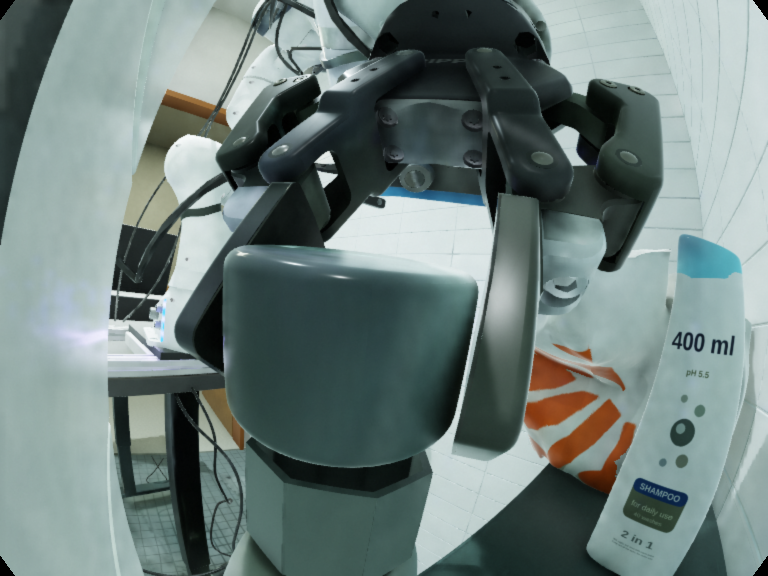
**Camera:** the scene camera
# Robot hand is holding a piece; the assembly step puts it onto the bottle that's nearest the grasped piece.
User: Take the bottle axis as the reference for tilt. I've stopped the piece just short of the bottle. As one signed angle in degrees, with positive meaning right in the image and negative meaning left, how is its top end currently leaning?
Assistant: -2°
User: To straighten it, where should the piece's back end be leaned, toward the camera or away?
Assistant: It should be leaned away from the camera.
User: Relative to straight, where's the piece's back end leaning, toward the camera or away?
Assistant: It's leaning toward the camera.
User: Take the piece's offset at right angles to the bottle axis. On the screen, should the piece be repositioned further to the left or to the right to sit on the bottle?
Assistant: It should be repositioned further to the right.
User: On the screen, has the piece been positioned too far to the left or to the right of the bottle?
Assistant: It has been positioned too far to the left.
